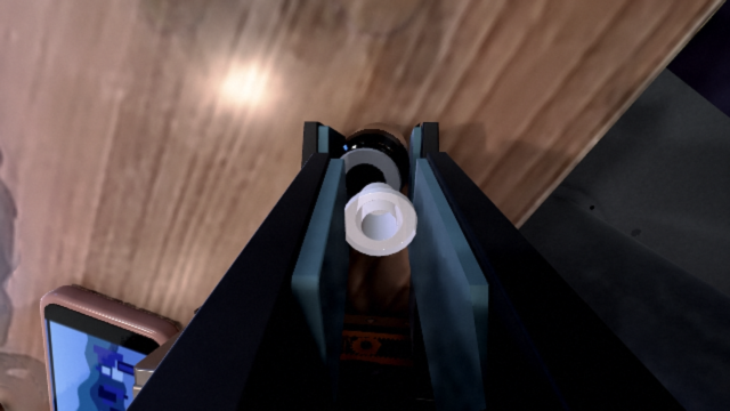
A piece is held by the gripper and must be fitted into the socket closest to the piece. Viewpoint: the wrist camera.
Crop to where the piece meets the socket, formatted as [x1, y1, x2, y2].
[320, 130, 440, 250]
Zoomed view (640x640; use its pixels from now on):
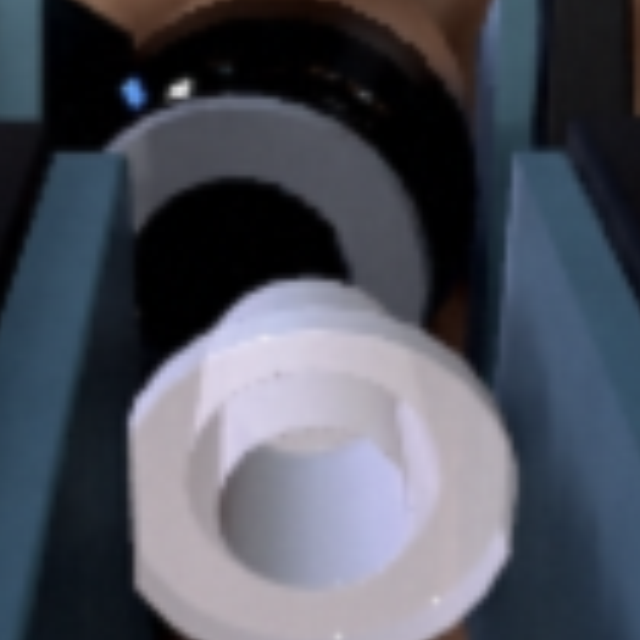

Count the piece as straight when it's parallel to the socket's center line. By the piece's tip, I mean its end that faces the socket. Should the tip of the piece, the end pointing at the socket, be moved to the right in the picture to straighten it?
Yes

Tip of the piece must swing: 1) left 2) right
2

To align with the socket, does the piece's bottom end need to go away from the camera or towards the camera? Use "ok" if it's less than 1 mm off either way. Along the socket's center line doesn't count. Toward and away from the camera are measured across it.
towards

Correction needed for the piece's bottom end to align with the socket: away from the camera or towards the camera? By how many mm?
1.9 mm towards

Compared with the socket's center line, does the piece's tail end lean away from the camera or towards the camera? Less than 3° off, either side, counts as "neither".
away

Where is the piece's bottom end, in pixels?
(306, 370)

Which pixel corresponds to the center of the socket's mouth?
(238, 292)

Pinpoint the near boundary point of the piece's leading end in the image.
(337, 279)

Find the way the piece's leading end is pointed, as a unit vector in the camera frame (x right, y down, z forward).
[0.01, -0.49, 0.87]

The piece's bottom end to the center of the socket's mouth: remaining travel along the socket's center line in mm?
2.9 mm

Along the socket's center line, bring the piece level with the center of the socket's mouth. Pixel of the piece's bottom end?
(310, 351)

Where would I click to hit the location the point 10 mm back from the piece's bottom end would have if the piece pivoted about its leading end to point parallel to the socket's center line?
(289, 448)
